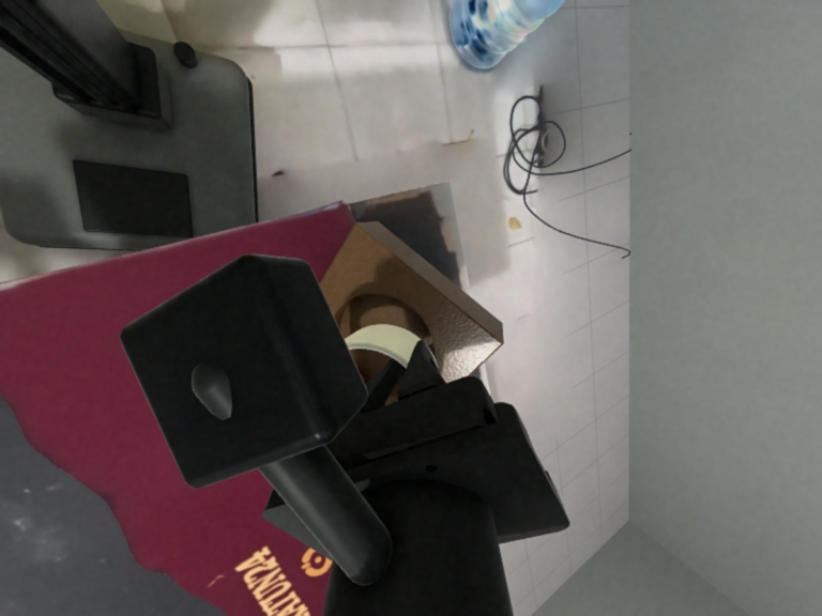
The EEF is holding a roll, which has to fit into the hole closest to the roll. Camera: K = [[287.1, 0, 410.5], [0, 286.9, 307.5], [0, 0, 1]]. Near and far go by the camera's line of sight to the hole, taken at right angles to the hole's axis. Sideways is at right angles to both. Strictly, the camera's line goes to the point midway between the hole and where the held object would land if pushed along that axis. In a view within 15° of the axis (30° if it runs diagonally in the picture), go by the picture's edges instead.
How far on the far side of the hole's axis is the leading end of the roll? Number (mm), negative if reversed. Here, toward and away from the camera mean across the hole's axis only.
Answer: +12

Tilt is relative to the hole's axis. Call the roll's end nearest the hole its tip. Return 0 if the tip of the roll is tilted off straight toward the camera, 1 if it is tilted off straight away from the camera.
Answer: 1
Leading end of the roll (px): (385, 377)
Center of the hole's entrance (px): (379, 347)
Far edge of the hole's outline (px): (353, 383)
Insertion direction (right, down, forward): [0.27, -0.30, 0.92]
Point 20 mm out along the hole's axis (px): (369, 359)
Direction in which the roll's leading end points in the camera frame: [0.19, -0.16, 0.97]
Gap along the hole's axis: 9 mm
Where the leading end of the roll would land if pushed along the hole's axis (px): (389, 371)
